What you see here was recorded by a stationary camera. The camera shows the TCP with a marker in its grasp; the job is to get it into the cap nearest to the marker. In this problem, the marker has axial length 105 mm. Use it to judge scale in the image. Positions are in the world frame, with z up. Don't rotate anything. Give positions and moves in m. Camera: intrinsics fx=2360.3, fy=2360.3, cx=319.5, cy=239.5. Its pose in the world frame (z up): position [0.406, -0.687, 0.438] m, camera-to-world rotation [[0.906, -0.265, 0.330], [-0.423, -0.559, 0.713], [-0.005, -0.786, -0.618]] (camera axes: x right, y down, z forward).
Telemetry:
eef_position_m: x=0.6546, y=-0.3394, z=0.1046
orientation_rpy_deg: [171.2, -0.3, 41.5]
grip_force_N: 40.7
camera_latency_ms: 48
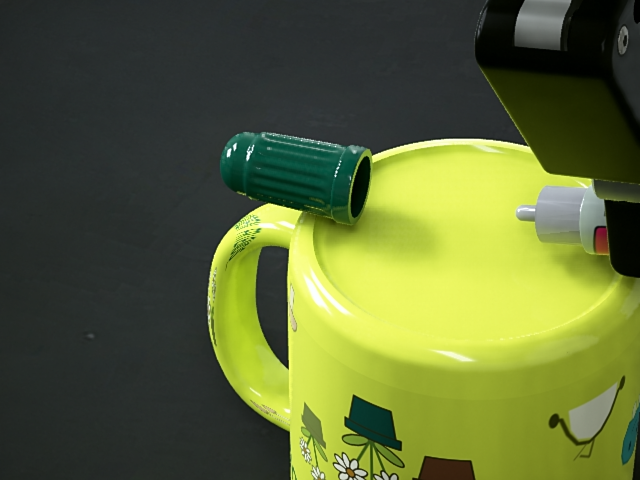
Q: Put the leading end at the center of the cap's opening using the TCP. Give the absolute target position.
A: x=0.6254, y=-0.3169, z=0.1063
